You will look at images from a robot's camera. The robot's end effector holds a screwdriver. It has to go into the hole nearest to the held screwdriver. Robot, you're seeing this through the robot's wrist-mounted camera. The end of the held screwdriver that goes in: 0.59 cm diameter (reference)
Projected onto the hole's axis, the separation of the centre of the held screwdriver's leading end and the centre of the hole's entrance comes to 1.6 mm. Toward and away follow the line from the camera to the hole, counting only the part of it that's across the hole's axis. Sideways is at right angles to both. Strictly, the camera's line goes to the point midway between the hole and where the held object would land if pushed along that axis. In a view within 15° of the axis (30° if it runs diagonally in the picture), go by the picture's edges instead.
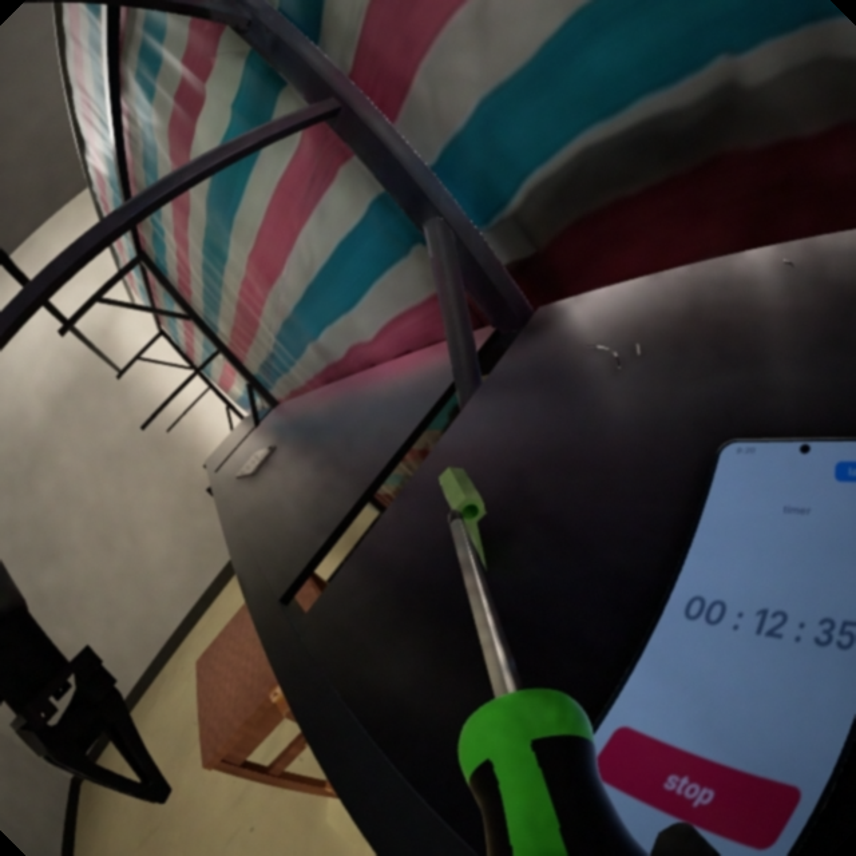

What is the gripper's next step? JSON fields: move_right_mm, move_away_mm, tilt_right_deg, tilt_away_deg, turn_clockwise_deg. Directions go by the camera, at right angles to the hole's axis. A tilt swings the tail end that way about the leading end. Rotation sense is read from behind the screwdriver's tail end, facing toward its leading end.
{"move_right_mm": 6.0, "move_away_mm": 5.8, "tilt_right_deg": 3, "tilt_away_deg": 13, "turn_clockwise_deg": 0}
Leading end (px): [453, 510]
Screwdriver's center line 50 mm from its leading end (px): [471, 570]
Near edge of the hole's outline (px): [467, 505]
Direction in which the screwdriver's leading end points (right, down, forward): [-0.05, -0.17, 0.98]
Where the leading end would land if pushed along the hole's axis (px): [452, 508]
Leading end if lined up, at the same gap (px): [471, 513]
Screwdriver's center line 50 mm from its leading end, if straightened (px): [491, 591]
